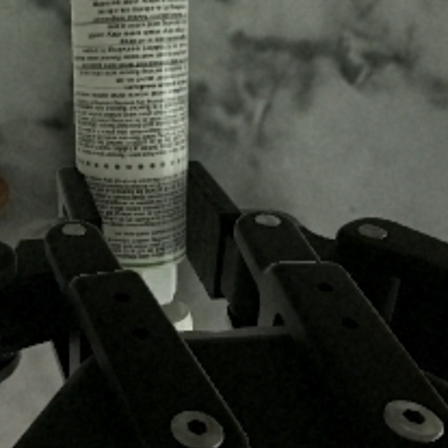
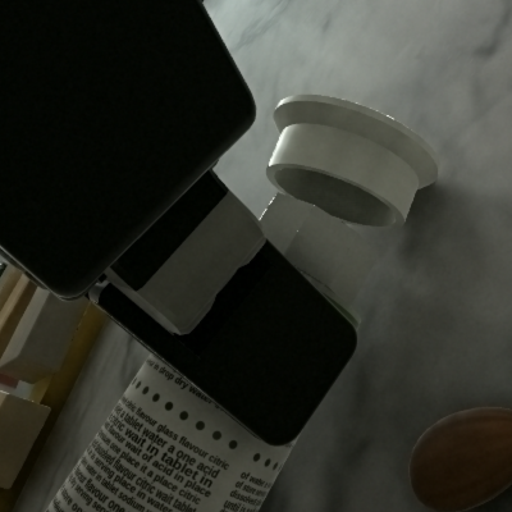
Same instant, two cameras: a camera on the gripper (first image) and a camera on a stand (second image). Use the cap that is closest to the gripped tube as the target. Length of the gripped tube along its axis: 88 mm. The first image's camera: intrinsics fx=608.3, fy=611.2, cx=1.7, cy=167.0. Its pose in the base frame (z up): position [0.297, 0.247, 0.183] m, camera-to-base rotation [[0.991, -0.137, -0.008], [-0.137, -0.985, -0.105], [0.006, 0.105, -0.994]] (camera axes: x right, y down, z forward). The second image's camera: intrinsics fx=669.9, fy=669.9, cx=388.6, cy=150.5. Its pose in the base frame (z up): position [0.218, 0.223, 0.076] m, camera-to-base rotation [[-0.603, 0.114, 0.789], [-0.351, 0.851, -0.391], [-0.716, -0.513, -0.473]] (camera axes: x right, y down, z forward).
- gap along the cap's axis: 6.3 mm
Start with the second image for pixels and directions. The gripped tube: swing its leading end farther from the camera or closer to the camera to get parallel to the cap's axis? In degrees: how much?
closer, 0.3°
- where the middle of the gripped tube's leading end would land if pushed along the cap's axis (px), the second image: (335, 198)
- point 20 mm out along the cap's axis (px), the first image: (128, 242)
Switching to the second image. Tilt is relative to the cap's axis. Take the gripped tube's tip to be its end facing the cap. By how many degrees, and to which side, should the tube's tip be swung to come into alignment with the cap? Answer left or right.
9.5 degrees, left
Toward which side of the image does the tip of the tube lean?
Right
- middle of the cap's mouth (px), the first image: (137, 312)
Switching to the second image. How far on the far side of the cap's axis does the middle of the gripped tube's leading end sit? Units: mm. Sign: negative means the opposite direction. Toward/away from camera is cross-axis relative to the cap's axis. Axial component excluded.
-0.4
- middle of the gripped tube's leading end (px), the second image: (323, 228)
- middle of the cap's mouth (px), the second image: (334, 198)
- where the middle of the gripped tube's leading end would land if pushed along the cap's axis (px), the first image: (136, 312)
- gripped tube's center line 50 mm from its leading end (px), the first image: (130, 113)
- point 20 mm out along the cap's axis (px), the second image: (296, 296)
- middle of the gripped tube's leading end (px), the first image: (133, 291)
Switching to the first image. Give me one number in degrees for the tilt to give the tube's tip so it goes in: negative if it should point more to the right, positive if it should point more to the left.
-5.7°
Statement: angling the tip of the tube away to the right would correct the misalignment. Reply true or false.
true
